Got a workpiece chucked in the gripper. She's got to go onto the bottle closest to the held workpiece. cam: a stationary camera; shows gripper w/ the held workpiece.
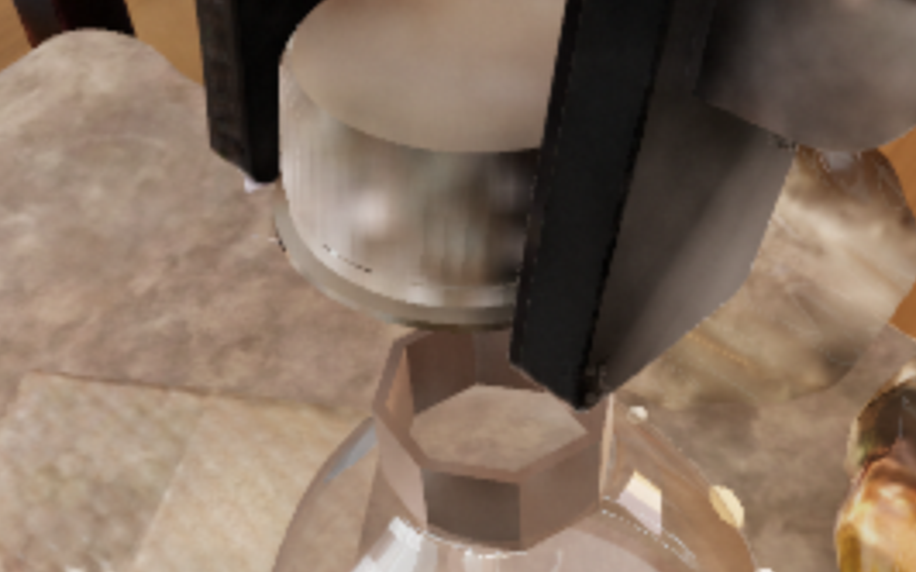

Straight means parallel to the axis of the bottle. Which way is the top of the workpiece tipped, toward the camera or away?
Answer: away

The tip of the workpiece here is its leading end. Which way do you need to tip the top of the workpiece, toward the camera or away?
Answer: toward

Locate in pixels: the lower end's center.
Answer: (451, 209)

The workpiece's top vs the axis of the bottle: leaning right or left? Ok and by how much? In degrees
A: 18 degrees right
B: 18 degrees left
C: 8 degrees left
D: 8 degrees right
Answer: D

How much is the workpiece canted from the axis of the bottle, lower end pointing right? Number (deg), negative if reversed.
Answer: -8

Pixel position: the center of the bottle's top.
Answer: (491, 386)

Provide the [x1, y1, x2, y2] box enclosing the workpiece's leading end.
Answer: [273, 108, 637, 334]

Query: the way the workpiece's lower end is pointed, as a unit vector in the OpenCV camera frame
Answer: [0.06, 0.70, 0.71]

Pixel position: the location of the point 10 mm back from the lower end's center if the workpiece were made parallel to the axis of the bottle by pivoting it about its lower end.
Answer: (443, 113)

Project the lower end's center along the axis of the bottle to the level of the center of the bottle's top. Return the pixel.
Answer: (467, 398)

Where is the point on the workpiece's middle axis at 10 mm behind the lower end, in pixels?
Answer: (460, 110)

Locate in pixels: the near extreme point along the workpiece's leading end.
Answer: (459, 335)

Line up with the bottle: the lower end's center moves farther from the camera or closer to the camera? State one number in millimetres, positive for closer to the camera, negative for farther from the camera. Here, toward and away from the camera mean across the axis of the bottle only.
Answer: -1.4

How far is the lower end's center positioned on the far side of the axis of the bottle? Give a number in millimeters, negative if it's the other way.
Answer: -1.4

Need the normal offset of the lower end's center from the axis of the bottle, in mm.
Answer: 2.8
